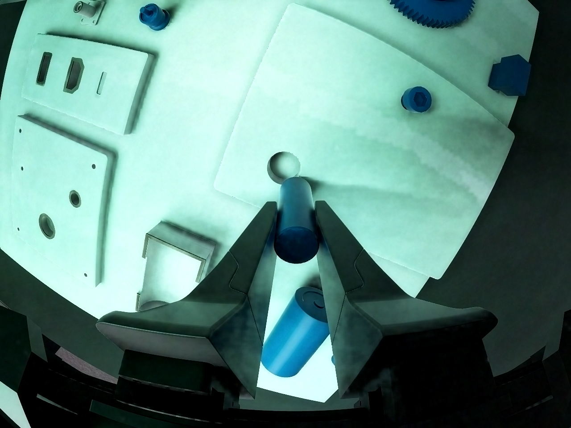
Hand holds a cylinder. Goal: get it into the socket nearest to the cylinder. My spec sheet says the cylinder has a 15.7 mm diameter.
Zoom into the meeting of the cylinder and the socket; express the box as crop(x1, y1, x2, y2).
crop(200, 120, 350, 270)
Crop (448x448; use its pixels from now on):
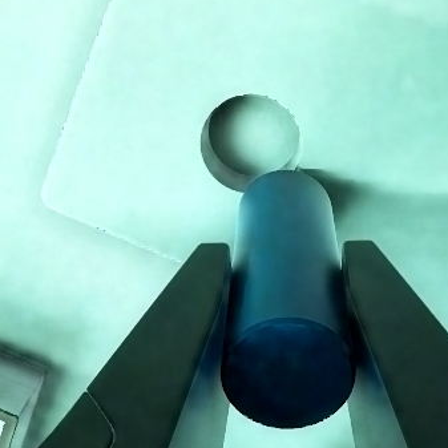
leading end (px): (285, 212)
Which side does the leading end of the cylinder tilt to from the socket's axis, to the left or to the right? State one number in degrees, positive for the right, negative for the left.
-0.7
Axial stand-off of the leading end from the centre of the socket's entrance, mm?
Unclear from nearly end-on: probably 0 to 5 mm. A look from the side would help.
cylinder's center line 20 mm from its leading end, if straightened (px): (284, 247)
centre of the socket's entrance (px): (250, 144)
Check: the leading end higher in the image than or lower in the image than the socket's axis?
lower
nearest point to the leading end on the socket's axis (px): (250, 145)
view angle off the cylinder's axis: 22.8°
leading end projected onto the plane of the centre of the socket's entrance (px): (285, 210)
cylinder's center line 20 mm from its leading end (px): (286, 265)
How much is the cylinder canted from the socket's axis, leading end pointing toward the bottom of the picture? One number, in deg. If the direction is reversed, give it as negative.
-8.1
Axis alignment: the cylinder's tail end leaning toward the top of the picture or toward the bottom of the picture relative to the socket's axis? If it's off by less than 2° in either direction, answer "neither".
down
